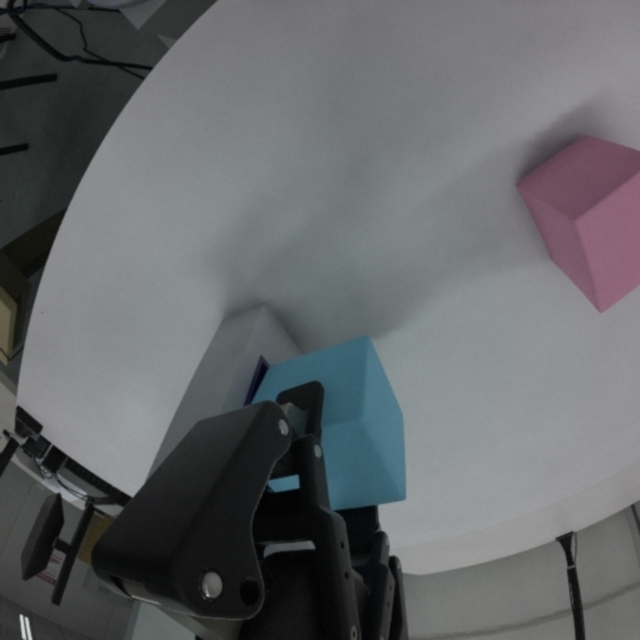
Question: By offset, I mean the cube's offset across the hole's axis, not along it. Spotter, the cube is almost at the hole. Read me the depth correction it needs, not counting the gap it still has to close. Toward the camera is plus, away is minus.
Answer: -8.0 mm
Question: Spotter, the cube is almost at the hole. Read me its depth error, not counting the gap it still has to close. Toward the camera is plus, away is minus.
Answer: +8.0 mm
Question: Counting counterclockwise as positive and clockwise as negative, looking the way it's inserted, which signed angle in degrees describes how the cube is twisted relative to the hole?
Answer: -10.6°
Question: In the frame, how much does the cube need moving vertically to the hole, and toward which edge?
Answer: 2.5 mm, toward the top edge
